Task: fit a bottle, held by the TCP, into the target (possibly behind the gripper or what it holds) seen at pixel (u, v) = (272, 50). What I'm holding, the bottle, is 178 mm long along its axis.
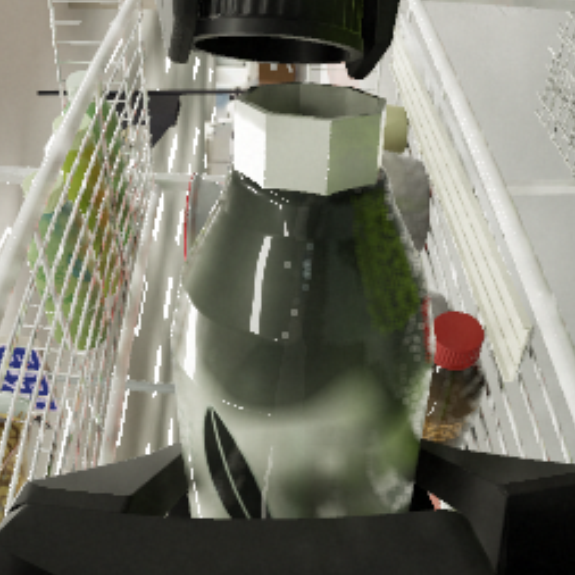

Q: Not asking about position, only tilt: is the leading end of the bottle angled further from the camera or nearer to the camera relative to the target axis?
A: nearer

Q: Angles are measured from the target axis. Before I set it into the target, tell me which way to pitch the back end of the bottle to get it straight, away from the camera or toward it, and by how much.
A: Toward the camera by 20°
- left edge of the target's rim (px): [193, 46]
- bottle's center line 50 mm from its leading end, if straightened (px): [303, 379]
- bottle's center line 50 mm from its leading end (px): [303, 338]
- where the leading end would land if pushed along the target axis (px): [315, 49]

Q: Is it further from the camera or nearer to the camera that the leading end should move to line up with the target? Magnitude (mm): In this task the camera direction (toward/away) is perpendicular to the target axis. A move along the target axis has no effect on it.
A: Unclear from this view: probably between 2.0 mm nearer and 9.0 mm further. I'd look again from closer, or from another side.

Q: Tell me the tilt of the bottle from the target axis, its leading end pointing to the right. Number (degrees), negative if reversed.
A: 0

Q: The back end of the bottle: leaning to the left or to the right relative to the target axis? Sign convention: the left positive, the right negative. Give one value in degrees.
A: 0
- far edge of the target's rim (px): [274, 61]
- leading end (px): [312, 98]
